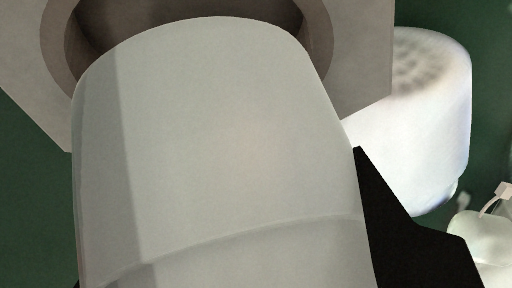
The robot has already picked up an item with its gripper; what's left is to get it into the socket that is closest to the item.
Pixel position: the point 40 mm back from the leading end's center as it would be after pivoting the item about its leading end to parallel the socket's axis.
(193, 245)
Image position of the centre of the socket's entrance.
(192, 62)
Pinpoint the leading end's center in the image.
(192, 82)
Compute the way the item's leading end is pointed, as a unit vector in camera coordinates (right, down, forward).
[-0.26, -0.89, 0.37]
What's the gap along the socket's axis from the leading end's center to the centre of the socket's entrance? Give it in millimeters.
6.4 mm
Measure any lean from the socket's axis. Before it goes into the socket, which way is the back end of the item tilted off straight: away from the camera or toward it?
The back end is tilted 9° away from the camera.
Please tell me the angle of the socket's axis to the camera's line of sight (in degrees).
48°
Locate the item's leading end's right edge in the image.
(296, 65)
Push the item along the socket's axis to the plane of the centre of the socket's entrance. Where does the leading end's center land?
(192, 62)
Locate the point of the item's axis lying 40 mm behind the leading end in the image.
(233, 250)
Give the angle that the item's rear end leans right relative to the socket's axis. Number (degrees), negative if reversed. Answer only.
12
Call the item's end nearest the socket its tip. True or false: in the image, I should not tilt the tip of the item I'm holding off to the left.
True
